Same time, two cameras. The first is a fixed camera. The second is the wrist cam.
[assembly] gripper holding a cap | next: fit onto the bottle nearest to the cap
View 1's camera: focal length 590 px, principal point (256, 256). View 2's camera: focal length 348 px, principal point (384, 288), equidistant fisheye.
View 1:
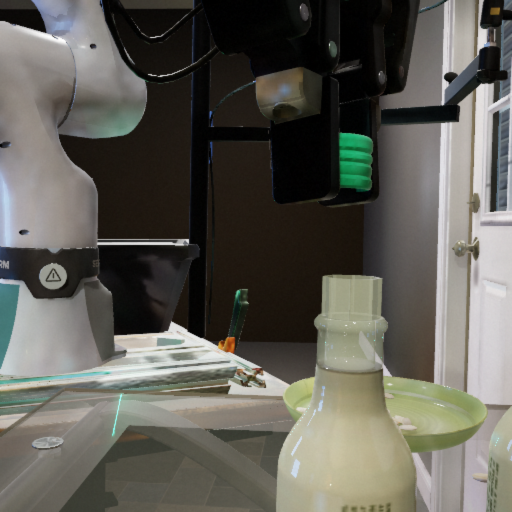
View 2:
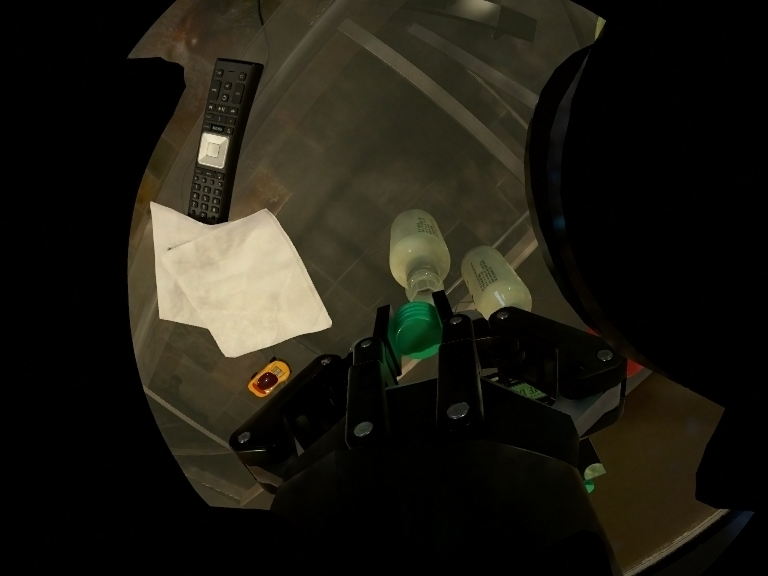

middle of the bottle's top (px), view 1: (352, 277)
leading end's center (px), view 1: (333, 189)
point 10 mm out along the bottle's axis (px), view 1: (353, 248)
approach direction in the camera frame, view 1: [-0.02, 1.00, 0.05]
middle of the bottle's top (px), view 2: (426, 301)
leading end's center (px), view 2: (417, 321)
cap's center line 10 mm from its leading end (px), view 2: (418, 331)
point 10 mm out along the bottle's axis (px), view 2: (428, 309)
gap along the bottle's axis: 29.9 mm
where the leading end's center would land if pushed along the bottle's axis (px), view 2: (415, 296)
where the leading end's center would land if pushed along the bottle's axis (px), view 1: (330, 277)
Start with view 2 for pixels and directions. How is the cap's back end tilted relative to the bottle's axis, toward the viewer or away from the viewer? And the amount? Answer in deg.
away, 1°
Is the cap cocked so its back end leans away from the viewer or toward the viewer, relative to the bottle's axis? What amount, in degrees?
away, 1°
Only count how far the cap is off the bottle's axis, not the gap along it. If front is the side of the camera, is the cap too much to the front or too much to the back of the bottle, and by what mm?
Too much to the front, 4.3 mm.
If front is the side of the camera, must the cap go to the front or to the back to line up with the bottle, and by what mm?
To the back, 4.3 mm.
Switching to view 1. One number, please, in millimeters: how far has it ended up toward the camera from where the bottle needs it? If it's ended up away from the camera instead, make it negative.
+3.1 mm
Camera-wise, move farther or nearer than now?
Farther
